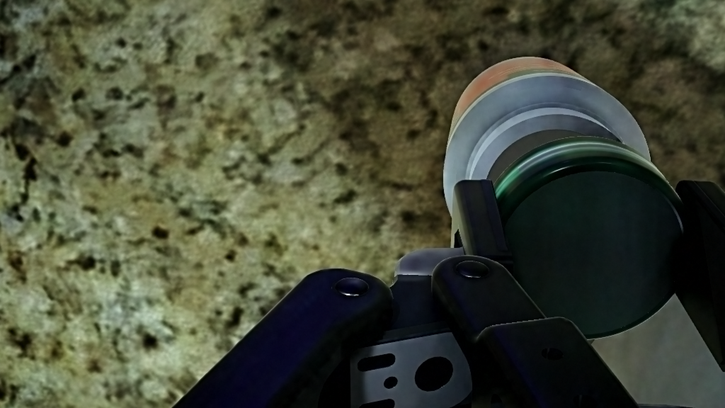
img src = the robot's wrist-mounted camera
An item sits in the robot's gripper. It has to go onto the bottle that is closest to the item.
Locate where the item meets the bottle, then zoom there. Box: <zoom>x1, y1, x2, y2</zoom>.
<zoom>325, 8, 725, 408</zoom>
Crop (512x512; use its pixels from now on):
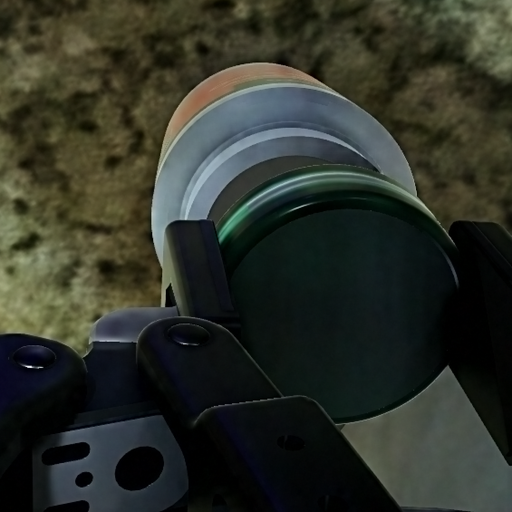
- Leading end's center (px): [320, 278]
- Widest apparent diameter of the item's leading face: 250 px
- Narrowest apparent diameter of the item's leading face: 217 px
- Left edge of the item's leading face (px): [198, 278]
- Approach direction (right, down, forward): [0.13, -0.23, 0.96]
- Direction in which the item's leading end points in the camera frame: [0.05, -0.40, 0.92]
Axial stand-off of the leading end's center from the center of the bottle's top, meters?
Hard to tell when looking along the axis: about 0.000 to 0.018 m. A side view would settle it.
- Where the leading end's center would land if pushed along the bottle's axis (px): [312, 261]
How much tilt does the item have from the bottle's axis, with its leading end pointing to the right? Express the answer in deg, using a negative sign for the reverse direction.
-4
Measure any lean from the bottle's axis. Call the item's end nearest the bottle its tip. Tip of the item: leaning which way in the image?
Left
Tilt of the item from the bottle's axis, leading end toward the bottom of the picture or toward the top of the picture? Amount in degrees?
Up, 10°
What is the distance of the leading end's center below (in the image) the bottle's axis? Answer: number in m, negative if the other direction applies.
0.003
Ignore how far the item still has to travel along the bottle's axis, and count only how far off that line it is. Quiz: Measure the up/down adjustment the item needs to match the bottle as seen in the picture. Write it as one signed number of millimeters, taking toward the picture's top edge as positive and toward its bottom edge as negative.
+3 mm
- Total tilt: 11°
